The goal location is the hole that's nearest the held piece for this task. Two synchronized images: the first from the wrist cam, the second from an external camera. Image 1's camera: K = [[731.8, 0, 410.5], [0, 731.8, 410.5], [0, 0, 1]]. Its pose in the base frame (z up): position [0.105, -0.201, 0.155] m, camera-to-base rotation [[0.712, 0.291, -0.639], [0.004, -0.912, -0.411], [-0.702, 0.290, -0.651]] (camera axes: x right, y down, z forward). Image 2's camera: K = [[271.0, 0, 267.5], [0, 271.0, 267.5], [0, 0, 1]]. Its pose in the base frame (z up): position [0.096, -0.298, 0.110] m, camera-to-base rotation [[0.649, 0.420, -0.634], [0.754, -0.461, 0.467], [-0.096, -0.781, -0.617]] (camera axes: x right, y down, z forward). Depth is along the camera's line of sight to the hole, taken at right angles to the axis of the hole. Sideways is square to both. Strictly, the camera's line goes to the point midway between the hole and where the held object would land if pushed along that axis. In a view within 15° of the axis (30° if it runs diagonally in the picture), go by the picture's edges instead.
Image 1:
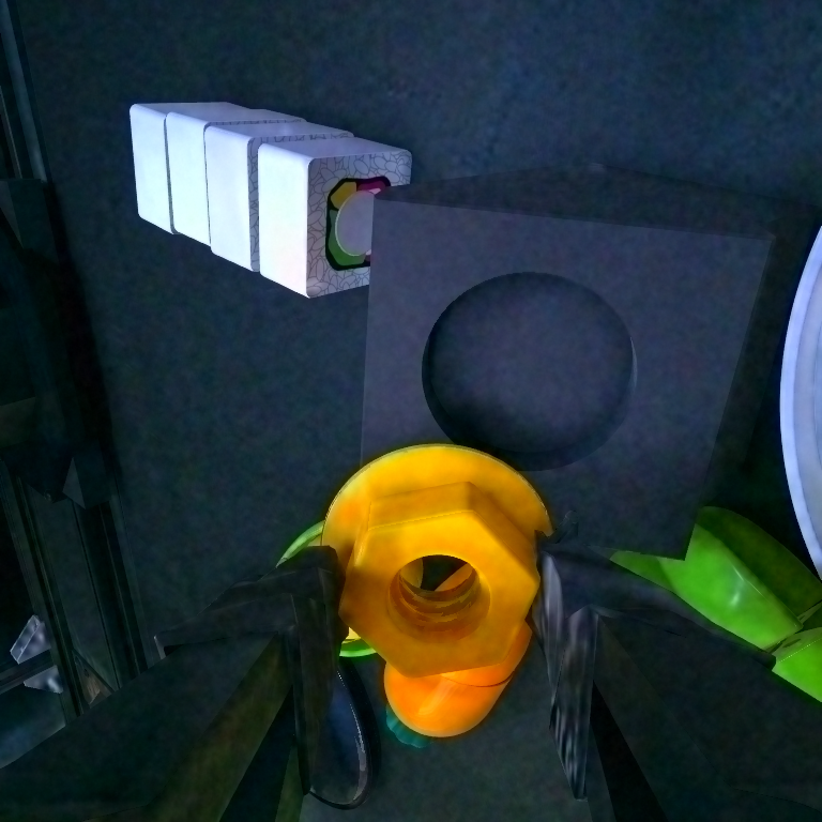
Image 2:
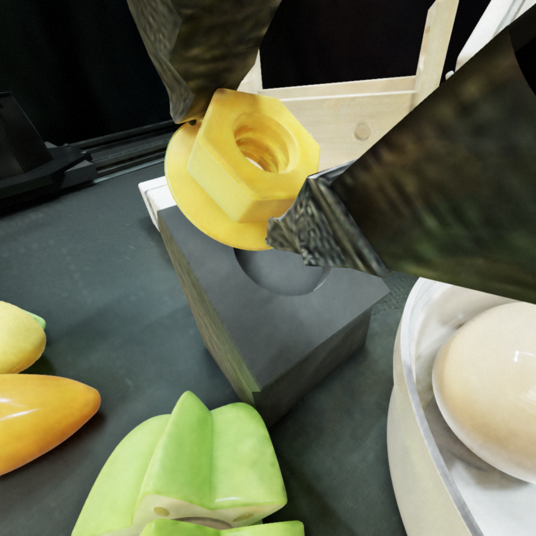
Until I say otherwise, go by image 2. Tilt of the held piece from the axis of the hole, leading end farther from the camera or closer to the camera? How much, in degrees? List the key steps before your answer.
If it were straight, the held piece would be seen about 43° from end-on
It's seen about 42° from end-on
Its tail end leans 43 - 42 = 1° closer to the camera, so its leading end points farther from the camera
Final answer: Farther, 1°

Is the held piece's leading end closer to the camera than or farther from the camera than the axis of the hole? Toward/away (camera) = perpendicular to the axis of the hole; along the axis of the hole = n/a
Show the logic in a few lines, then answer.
Image 2: leading end at [243, 180], hole at [285, 245]
Image 1: leading end at [436, 551], hole at [526, 377]
Let g be the gap along the axis, d the offset away from image 2's camera, and s the offset to the right in image 2
s ≈ -18.3 mm
In image 2 it looks 6.3 mm out along the axis: 0.58 g + 0.8 d + 0.14 s = 6.3
In image 1 it looks 26.5 mm out along the axis: 0.36 g - 0.82 d - 0.45 s = 26.5
Solving: g = 28.7 mm, d = -9.7 mm
Final answer: Closer

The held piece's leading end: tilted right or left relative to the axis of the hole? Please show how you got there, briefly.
Leading end at [243, 180]
10 mm back along its center line: [262, 151]
If it were straight, that would be at [254, 146]
The difference has a component of 8.7 px right
At about 5.13 px/mm, that's 8.7 / 5.13 = 1.7 mm
Its tail end leans asin(1.7 / 10) = 10° that way, so its leading end points left
Final answer: Left
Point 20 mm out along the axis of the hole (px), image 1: [523, 427]
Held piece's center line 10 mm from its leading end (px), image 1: [438, 589]
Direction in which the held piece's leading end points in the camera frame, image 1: [0.02, -0.33, 0.94]
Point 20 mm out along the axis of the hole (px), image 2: [309, 211]
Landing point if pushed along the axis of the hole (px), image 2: [224, 241]
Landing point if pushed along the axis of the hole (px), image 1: [458, 461]

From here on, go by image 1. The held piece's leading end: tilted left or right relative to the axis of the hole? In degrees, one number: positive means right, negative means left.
-8

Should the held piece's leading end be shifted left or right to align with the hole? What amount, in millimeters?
Right, 9.5 mm

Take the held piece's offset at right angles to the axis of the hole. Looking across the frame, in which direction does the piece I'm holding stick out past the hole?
To the left.
